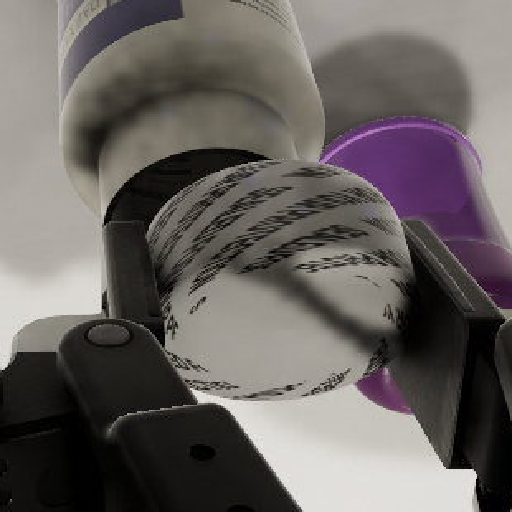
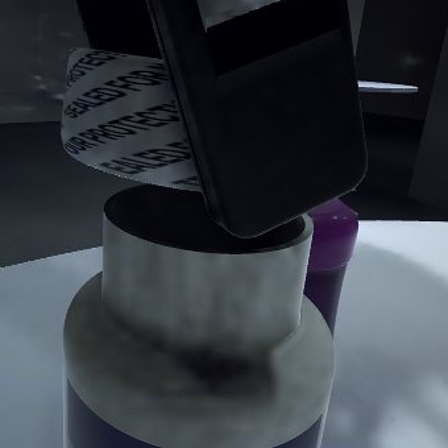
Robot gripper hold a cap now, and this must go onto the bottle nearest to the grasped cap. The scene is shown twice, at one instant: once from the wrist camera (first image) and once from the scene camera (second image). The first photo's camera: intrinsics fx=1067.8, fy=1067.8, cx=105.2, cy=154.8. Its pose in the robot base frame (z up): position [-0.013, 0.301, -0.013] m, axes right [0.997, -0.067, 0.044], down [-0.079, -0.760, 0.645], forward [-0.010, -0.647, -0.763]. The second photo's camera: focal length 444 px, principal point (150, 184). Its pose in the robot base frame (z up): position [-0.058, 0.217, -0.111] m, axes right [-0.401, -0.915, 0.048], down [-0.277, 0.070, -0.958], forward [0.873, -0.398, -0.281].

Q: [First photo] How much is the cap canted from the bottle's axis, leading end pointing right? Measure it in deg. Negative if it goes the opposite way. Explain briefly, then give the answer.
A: Leading end at (268, 243)
10 mm back along its center line: (277, 296)
If it were straight, that would be at (279, 292)
The difference has a component of 2.7 px left
At about 6.86 px/mm, that's 2.7 / 6.86 = 0.4 mm
Its rear end leans asin(0.4 / 10) = 2° that way, so its leading end points right
Answer: 2

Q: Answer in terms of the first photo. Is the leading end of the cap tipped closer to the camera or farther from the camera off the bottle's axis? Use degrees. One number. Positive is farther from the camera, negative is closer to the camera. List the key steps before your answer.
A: Leading end at (268, 243)
10 mm back along its center line: (277, 296)
If it were straight, that would be at (279, 292)
The difference has a component of 4.4 px farther from the camera
At about 4.53 px/mm, that's 4.4 / 4.53 = 1.0 mm
Its rear end leans asin(1.0 / 10) = 6° that way, so its leading end points closer to the camera
Answer: -6

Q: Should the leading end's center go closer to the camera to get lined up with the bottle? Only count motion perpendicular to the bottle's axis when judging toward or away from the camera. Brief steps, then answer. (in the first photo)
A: The first photo: leading end at (268, 243), bottle at (207, 227)
The second photo: leading end at (174, 159), bottle at (205, 209)
Let g be the gap along the axis, d the offset away from the first photo's camera, and s the offset to the right in the first photo
s ≈ 8.9 mm
In the first photo it looks 3.9 mm out along the axis: 0.7 g + 0.71 d - 0.03 s = 3.9
In the second photo it looks -6.2 mm across the axis (right is positive): 0.76 d - 0.65 s = -6.2
Solving: g = 6.5 mm, d = -0.5 mm
Answer: No

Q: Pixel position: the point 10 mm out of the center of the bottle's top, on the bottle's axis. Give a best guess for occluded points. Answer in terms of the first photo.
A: (214, 273)

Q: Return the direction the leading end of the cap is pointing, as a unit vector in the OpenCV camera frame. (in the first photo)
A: [-0.03, -0.72, 0.69]

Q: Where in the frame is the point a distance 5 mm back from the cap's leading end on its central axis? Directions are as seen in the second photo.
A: (179, 131)

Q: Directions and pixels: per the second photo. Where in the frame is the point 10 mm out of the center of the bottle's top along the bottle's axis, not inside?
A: (211, 150)

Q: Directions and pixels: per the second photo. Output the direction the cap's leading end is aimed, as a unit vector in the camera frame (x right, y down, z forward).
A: [-0.15, 0.95, 0.26]

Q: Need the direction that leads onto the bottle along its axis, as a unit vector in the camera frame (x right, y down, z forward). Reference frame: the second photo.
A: [-0.05, 0.96, 0.28]

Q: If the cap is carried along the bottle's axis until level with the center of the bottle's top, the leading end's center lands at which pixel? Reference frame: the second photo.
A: (172, 195)

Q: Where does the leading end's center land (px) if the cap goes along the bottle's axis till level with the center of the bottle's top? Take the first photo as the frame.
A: (261, 214)

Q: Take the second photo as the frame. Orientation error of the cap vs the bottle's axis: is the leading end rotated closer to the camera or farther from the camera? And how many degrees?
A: 2° closer

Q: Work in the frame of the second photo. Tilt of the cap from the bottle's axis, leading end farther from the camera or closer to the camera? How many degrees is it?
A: 2° closer

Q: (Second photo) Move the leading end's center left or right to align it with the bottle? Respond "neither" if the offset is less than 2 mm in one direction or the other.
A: Right
